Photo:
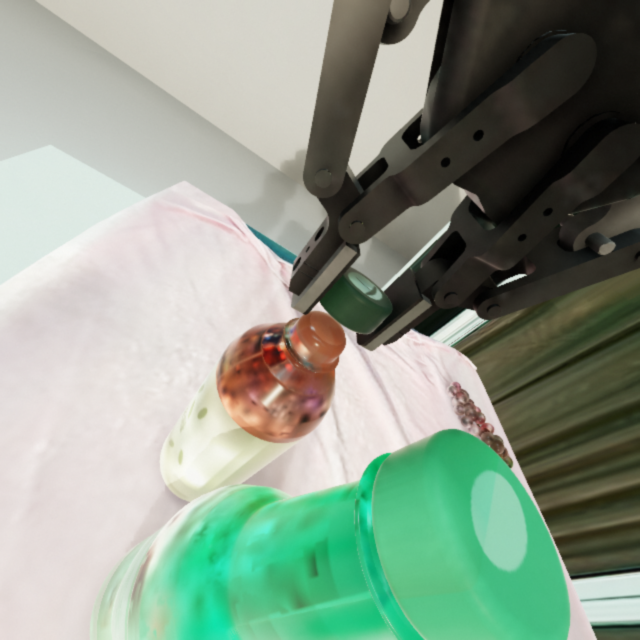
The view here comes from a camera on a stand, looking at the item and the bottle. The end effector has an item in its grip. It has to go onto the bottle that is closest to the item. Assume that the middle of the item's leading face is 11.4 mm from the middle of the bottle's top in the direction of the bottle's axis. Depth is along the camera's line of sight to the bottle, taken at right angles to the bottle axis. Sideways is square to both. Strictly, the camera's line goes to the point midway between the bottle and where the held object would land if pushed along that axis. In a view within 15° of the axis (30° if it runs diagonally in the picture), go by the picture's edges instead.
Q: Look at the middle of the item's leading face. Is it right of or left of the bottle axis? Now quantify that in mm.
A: left, 0.5 mm
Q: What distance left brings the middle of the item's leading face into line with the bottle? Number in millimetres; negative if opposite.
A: -0.5
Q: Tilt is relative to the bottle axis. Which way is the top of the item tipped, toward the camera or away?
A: away
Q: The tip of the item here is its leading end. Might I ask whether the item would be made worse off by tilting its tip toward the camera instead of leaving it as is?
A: Yes
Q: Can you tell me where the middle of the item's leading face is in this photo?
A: x=342, y=310
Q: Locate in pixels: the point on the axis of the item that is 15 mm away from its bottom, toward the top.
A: x=364, y=286
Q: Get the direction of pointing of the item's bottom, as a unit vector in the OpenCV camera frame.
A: [-0.57, 0.69, 0.45]
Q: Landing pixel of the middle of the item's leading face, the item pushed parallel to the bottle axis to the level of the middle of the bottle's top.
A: x=328, y=326
